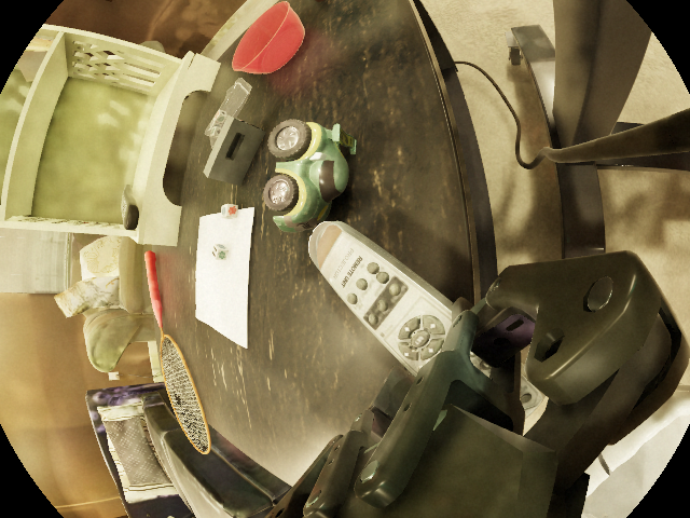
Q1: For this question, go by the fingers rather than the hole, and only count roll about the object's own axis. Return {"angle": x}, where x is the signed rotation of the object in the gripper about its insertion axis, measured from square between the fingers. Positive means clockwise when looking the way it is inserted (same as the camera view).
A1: {"angle": -9}

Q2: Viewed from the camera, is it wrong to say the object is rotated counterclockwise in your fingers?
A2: No

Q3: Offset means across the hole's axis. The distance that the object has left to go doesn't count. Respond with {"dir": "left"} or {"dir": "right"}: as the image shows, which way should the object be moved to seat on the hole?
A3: {"dir": "right"}

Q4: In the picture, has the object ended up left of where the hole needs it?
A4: Yes

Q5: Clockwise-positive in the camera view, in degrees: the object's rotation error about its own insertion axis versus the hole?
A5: -10°

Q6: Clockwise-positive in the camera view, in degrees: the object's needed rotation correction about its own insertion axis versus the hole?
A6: 10°

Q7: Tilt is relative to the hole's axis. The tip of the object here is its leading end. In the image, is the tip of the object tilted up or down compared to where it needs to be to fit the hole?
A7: up

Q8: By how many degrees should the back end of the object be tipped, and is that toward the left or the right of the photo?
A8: 4°, toward the left.
